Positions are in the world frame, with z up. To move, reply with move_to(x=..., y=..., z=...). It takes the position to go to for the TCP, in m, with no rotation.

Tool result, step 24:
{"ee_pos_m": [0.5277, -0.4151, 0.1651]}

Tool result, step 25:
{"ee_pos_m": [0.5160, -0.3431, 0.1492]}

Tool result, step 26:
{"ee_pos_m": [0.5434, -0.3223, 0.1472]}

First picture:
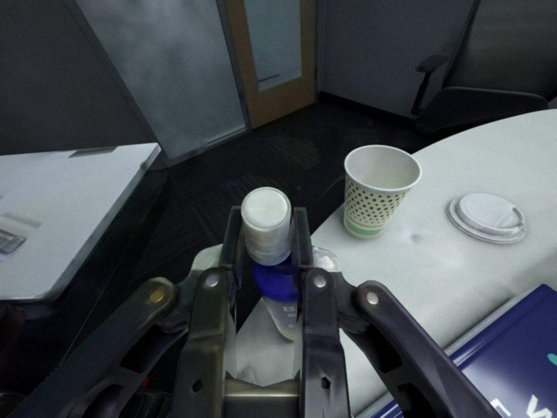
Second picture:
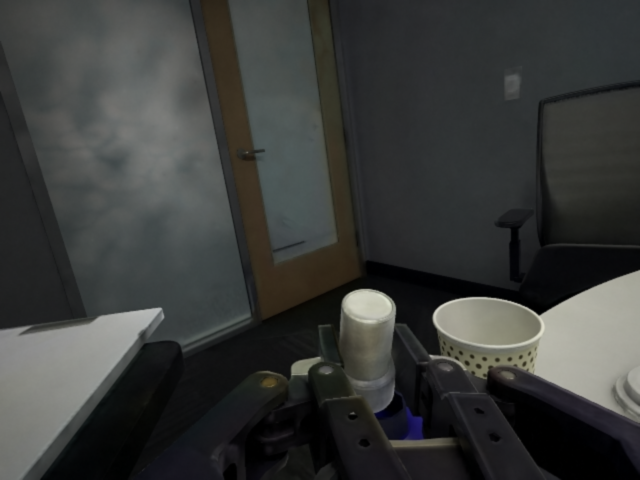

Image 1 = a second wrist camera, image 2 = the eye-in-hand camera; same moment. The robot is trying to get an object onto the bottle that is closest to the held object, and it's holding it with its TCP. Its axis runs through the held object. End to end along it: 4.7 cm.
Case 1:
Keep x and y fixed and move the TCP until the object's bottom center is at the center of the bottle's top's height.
move_to(x=0.5434, y=-0.3223, z=0.1373)

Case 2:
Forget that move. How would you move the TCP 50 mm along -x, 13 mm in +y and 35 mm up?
move_to(x=0.4934, y=-0.3093, z=0.1822)

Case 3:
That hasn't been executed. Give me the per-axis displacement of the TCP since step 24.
[0.0157, 0.0928, -0.0179]
